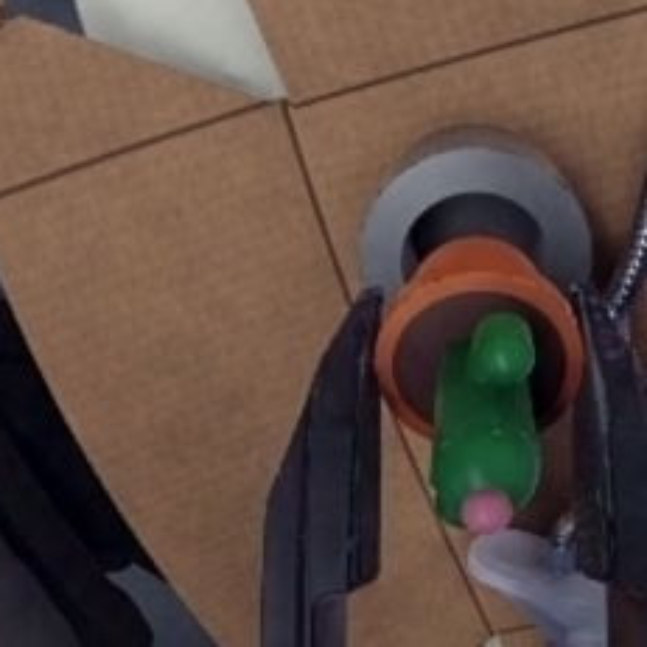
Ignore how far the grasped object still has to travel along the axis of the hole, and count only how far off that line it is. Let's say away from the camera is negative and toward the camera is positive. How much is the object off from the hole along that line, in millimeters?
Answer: +1.6 mm

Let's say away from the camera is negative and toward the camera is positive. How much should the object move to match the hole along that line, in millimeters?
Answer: -1.6 mm

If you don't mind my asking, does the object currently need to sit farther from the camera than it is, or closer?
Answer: farther
